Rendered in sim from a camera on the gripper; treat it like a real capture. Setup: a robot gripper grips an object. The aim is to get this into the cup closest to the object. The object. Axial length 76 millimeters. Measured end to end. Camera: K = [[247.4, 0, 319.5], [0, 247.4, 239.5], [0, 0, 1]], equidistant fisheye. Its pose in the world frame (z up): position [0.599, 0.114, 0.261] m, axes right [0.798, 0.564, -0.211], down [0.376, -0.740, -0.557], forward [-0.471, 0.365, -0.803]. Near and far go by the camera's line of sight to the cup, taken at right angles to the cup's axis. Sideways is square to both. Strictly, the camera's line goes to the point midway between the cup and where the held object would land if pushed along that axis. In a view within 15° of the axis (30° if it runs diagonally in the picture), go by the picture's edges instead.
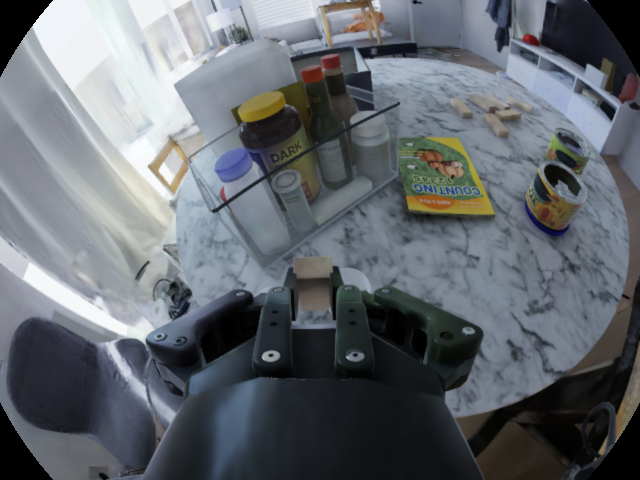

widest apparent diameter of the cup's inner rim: 48 px
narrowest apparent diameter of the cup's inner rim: 43 px
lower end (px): (315, 302)
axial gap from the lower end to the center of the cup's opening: 6.8 mm
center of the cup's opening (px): (345, 289)
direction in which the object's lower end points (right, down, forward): [0.00, 0.52, 0.85]
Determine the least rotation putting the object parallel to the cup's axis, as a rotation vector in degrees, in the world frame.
[4, -12, 0]
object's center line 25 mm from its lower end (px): (314, 293)
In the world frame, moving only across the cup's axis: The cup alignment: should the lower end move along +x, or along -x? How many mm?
14.7 mm +x
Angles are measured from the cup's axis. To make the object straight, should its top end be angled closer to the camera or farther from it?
It should be angled farther from the camera.
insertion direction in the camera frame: [0.21, 0.56, 0.80]
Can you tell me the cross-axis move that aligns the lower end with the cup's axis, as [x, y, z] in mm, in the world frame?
[14.7, 26.4, 0.0]
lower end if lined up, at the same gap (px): (344, 287)
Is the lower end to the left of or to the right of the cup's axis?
left
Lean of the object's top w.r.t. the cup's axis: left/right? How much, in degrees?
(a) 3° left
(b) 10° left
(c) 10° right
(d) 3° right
c
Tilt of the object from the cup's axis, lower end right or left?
left
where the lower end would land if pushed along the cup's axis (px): (317, 305)
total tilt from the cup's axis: 12°
